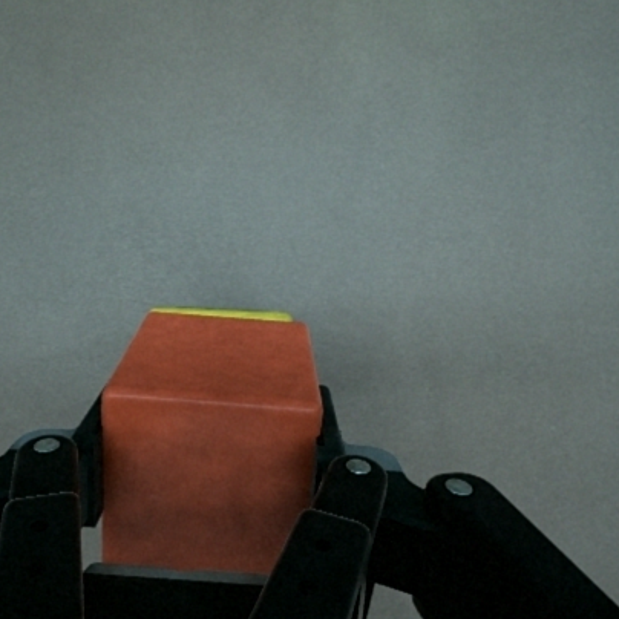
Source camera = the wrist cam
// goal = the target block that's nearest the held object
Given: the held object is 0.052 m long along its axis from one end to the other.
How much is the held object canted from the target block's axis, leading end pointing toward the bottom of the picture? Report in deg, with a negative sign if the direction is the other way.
-20
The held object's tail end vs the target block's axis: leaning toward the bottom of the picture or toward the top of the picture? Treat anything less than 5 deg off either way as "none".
Down
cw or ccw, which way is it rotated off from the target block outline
cw
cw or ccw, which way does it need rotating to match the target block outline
ccw
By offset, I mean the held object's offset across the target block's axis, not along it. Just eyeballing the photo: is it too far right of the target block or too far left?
It's too far right.
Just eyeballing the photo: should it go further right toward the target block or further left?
It should go further left.
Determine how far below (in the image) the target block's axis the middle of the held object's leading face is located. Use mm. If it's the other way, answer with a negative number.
0
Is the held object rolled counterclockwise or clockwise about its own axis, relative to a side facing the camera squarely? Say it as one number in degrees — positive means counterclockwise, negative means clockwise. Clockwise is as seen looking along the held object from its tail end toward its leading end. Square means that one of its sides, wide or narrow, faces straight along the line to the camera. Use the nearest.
5
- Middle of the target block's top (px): (217, 381)
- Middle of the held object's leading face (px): (223, 388)
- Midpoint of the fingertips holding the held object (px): (219, 408)
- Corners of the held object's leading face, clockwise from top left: (147, 309), (307, 321), (293, 462), (144, 451)
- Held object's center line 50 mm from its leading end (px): (207, 491)
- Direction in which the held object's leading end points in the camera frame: [0.02, -0.25, 0.97]
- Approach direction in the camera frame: [-0.02, 0.09, 1.00]
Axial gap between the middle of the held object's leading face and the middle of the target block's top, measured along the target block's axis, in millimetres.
Unclear from nearly end-on: about 9 to 30 mm. A side view would settle it.
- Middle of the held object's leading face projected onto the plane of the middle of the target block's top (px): (224, 382)
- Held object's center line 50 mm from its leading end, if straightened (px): (214, 420)
